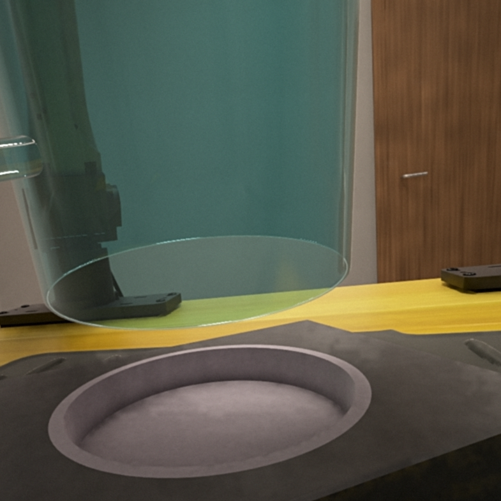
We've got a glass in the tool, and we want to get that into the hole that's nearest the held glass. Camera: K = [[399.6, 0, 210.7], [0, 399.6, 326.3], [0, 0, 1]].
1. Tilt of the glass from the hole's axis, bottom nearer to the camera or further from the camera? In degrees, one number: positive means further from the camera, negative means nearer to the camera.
12
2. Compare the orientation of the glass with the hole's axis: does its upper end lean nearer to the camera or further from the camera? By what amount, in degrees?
Nearer, 12 degrees
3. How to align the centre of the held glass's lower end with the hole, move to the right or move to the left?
Left
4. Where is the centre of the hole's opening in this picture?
x=208, y=387
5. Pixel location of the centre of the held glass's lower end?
x=196, y=269
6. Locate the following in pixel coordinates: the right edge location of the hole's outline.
x=345, y=370
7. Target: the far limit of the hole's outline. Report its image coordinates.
x=204, y=350
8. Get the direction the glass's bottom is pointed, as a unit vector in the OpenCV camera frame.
[0.09, 0.91, 0.41]
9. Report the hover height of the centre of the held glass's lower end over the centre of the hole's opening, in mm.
32.7 mm
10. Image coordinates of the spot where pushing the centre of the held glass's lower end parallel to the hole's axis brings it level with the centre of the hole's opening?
x=211, y=386
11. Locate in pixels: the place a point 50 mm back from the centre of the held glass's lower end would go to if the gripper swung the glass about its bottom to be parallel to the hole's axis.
x=170, y=54
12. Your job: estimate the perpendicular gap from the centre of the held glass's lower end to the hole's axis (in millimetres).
1.0 mm
